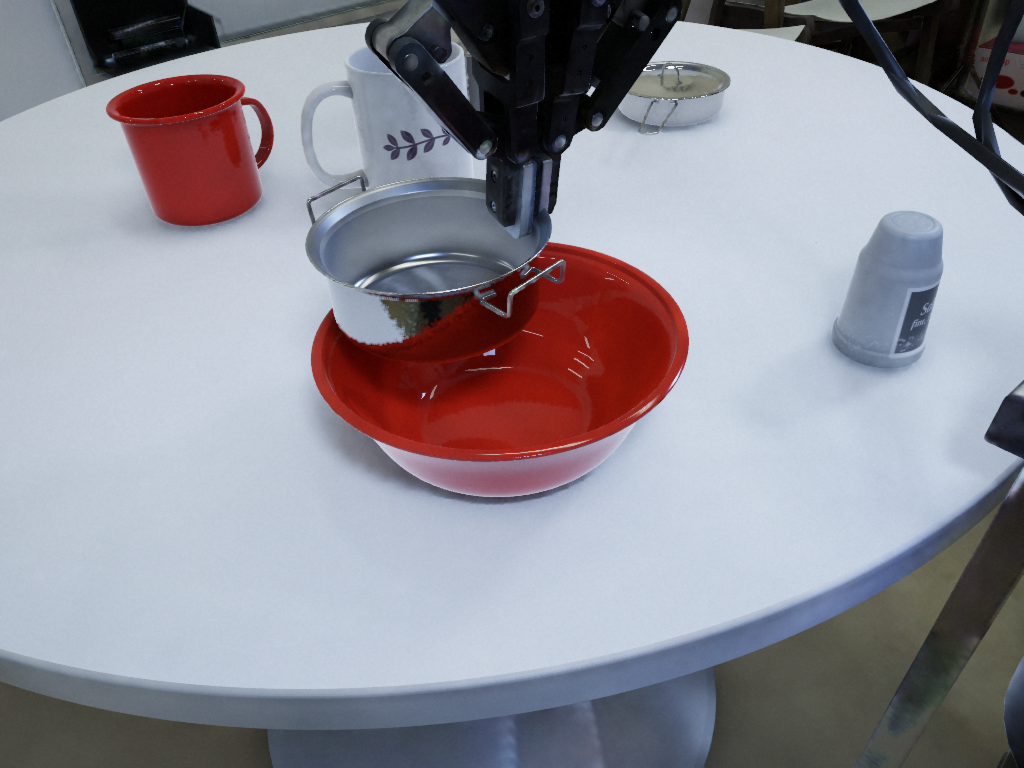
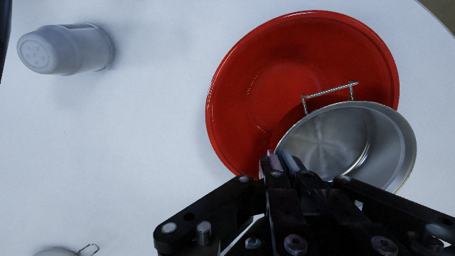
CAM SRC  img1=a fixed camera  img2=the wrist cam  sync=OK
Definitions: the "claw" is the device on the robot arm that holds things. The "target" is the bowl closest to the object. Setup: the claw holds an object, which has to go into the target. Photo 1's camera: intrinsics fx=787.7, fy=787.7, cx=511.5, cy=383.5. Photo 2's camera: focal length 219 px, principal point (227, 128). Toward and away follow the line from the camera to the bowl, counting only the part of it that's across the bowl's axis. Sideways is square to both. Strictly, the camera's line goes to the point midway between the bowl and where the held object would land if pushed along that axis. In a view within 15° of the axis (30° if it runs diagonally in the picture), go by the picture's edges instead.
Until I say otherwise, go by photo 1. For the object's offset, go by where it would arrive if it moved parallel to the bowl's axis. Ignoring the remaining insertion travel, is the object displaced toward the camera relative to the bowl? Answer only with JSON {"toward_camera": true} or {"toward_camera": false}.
{"toward_camera": false}

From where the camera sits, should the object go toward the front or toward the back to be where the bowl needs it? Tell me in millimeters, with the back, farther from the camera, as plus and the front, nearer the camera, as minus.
-11 mm

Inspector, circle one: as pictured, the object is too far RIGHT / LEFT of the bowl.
Left

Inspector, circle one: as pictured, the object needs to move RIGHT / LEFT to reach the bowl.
Right

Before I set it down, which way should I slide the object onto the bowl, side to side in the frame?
Right
